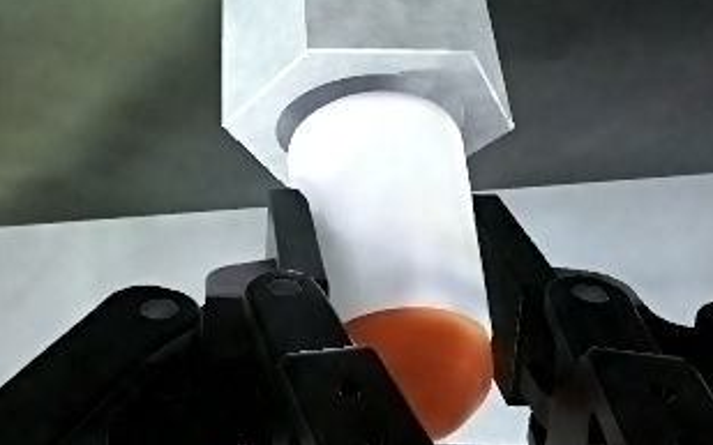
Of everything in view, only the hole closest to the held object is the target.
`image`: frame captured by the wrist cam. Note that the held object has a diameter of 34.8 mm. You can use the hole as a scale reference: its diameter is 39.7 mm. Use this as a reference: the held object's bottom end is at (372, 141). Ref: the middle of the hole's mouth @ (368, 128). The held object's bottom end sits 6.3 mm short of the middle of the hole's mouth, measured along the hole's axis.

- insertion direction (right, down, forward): [0.00, -0.83, 0.56]
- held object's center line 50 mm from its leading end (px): (406, 373)

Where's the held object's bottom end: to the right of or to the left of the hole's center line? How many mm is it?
right, 0.4 mm
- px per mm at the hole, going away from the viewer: 2.5

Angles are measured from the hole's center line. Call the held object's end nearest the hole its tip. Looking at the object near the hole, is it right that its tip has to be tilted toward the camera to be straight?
Yes

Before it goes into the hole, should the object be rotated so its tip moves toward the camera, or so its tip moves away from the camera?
It should be rotated so its tip moves toward the camera.

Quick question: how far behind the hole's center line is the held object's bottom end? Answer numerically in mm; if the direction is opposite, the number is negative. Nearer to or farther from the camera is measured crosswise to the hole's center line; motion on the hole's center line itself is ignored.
-5.0

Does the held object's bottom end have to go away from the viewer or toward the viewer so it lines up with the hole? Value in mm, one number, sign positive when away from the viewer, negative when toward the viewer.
5.0
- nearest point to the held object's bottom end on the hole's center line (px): (371, 154)
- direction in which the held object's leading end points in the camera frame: [0.00, -0.74, 0.68]

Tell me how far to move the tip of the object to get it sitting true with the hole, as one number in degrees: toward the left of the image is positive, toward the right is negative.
-2°

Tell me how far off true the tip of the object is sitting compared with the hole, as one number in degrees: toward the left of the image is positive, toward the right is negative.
2°
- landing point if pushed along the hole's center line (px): (369, 115)
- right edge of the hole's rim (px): (464, 118)
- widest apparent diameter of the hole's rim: 189 px
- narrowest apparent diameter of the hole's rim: 98 px
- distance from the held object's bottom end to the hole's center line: 5.0 mm
